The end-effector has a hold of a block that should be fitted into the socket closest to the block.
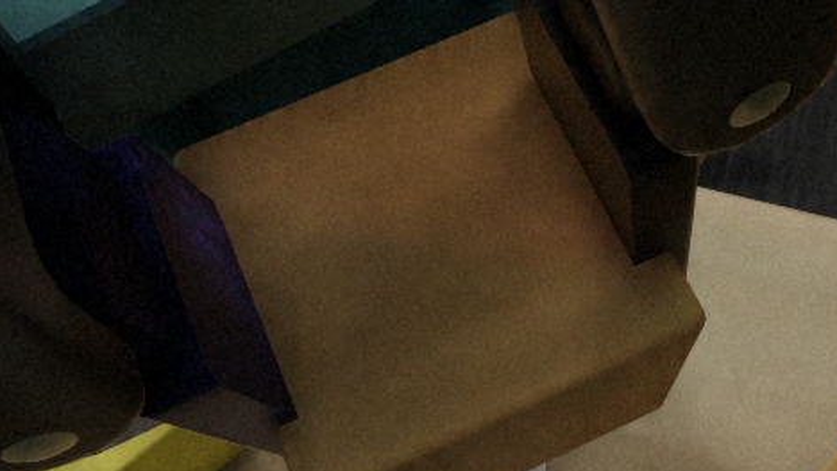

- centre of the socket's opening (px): (378, 139)
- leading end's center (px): (389, 162)
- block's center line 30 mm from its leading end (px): (495, 390)
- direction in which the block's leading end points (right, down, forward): [-0.43, -0.86, 0.29]
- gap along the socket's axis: 3.0 mm
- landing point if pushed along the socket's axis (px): (379, 142)
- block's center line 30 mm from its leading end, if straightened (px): (500, 384)
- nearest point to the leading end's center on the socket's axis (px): (388, 159)

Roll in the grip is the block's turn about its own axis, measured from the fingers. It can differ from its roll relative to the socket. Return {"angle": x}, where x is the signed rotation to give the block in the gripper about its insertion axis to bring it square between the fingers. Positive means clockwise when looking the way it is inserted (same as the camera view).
{"angle": -6}

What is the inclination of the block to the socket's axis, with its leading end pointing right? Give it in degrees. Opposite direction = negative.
+1

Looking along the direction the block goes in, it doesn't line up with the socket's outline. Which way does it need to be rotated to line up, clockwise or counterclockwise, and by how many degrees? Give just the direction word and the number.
counterclockwise 5

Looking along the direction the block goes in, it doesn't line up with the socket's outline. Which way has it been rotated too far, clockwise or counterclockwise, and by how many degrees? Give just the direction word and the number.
clockwise 5

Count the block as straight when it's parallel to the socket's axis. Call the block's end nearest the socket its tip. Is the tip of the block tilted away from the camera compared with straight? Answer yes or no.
no

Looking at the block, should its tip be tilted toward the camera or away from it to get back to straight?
away
